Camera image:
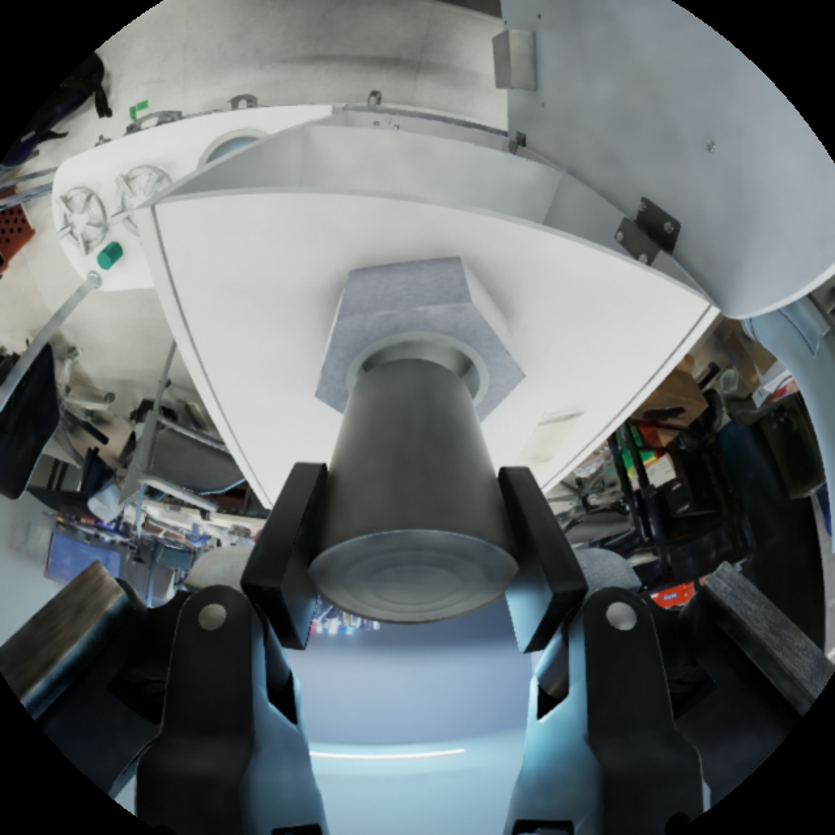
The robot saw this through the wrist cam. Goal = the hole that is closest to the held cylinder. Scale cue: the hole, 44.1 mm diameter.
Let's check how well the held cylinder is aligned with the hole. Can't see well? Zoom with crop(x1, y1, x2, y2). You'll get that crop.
crop(160, 290, 580, 710)
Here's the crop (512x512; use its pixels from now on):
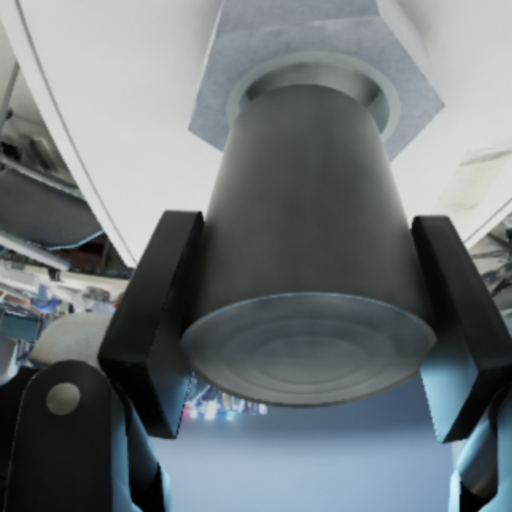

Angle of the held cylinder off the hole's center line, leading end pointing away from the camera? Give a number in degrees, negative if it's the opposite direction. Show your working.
If it were straight, the held cylinder would be seen about 54° from end-on
It's seen about 35° from end-on
Its back end leans 54 - 35 = 19° toward the camera, so its leading end points away from the camera
Answer: 19

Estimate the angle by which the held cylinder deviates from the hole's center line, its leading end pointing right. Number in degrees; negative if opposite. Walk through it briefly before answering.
Leading end at (304, 152)
50 mm back along its center line: (307, 308)
If it were straight, that would be at (306, 337)
The difference has a component of 2.8 px right
At about 4.98 px/mm, that's 2.8 / 4.98 = 0.6 mm
Its back end leans asin(0.6 / 50) = 1° that way, so its leading end points left
Answer: -1

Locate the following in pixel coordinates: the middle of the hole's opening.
(313, 118)

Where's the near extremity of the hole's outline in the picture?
(313, 61)

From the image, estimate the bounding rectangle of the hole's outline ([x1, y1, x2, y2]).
[237, 61, 389, 162]

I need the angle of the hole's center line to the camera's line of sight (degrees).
49°

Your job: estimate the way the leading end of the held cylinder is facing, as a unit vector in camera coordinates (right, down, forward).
[-0.03, -0.58, 0.81]

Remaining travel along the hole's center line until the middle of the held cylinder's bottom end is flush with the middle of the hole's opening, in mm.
11.3 mm

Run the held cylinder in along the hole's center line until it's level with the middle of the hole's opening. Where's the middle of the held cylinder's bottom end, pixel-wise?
(303, 120)
